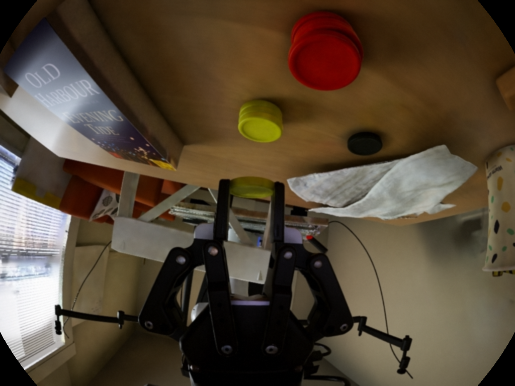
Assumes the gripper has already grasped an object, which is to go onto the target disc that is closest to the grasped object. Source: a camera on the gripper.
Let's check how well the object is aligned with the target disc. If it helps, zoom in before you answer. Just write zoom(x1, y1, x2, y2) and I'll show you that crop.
zoom(190, 90, 320, 220)
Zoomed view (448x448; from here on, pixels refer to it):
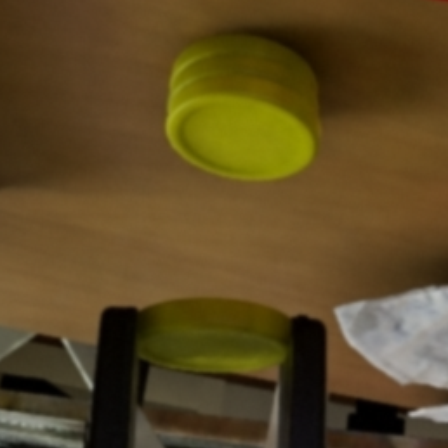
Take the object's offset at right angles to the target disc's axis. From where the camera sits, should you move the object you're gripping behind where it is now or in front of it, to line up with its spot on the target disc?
In front
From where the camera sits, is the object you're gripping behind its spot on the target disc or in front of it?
Behind
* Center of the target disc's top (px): (241, 142)
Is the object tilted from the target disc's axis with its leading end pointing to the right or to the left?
Left
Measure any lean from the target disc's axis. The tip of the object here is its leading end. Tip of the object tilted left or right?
Left
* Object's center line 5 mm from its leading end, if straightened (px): (209, 349)
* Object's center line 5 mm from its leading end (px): (212, 349)
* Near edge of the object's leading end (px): (218, 295)
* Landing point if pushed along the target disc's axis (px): (241, 157)
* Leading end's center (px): (213, 324)
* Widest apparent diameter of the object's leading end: 166 px
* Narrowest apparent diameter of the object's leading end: 52 px
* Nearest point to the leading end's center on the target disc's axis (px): (212, 314)
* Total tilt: 7°
